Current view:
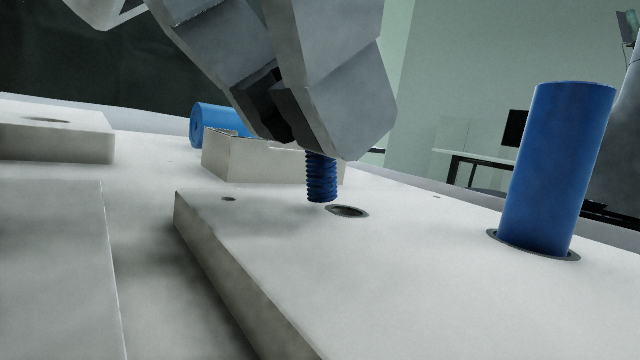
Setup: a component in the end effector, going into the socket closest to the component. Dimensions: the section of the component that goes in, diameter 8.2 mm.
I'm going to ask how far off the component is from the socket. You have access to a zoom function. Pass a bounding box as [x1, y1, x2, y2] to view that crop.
[230, 130, 390, 290]
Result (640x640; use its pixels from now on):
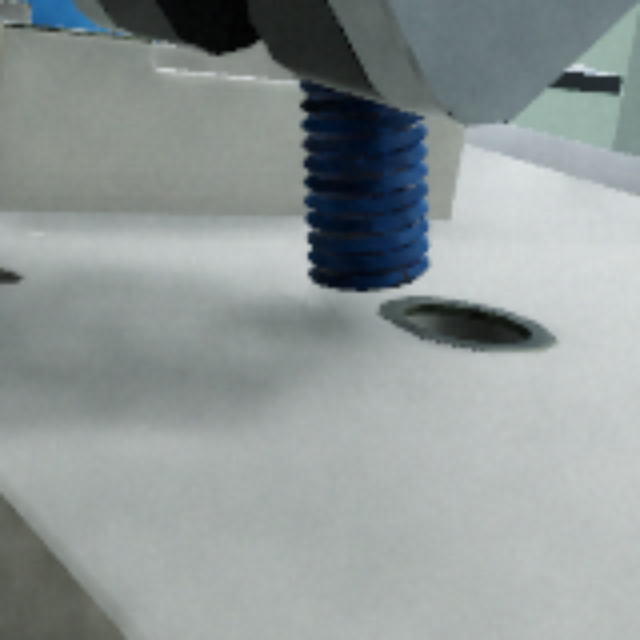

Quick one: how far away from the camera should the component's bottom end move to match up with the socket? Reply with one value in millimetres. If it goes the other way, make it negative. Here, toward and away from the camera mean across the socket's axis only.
2.3

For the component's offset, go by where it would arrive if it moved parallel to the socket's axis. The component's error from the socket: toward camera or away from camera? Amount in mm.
Toward camera, 2.3 mm.

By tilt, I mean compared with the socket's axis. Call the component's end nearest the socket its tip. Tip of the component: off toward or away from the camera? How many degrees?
Away, 8°

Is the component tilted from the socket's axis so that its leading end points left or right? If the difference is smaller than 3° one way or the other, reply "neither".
Right

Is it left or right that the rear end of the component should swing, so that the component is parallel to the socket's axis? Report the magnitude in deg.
10° right
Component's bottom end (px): (368, 270)
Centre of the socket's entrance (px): (467, 323)
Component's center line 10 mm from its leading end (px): (363, 124)
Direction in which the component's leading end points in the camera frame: [0.03, 0.96, 0.28]
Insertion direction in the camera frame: [-0.16, 0.97, 0.17]
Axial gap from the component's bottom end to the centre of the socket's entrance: 3.0 mm
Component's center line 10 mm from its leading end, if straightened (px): (393, 123)
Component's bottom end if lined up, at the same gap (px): (474, 281)
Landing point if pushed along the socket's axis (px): (361, 313)
